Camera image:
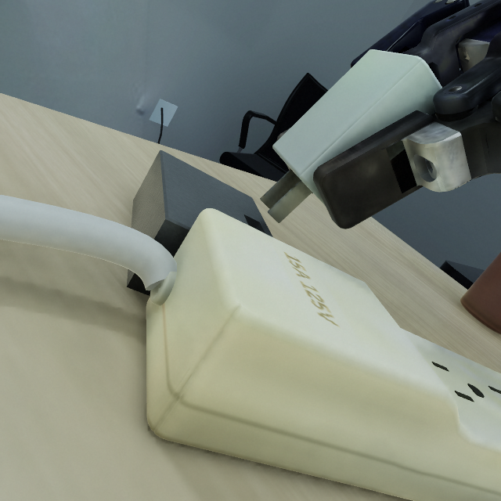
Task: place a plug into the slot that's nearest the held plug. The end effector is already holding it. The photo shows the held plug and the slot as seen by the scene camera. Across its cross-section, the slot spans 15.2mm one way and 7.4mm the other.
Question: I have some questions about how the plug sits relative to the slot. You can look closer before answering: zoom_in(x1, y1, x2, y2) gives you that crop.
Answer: zoom_in(180, 40, 410, 270)
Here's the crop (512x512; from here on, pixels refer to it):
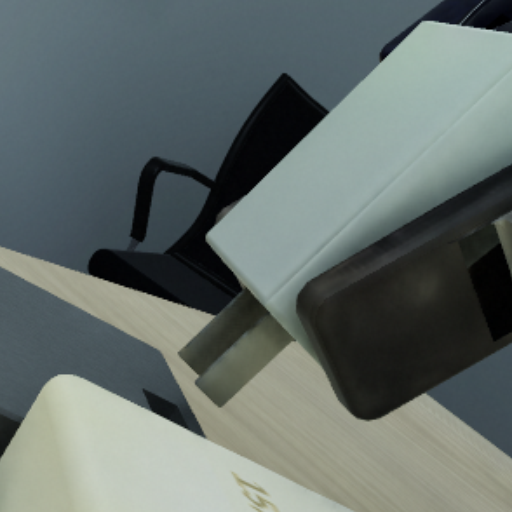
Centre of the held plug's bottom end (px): [197, 380]
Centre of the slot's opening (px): [168, 415]
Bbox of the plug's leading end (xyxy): [175, 352, 220, 410]
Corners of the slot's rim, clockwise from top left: [141, 387], [177, 405], [197, 445], [158, 426]
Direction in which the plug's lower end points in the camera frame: [-0.72, 0.67, 0.19]
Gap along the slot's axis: 7.6 mm
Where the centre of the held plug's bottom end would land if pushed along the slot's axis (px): [172, 418]
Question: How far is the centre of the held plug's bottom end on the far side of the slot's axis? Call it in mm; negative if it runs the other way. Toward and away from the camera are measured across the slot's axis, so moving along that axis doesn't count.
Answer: -0.3
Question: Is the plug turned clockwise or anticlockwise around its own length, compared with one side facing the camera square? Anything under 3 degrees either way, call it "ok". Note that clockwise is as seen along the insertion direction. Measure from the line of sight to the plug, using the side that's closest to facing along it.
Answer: Anticlockwise
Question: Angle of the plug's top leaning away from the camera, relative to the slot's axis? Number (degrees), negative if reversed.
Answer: 7
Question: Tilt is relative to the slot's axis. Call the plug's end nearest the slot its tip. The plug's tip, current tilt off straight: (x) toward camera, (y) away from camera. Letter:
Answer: x
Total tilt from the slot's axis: 15 degrees
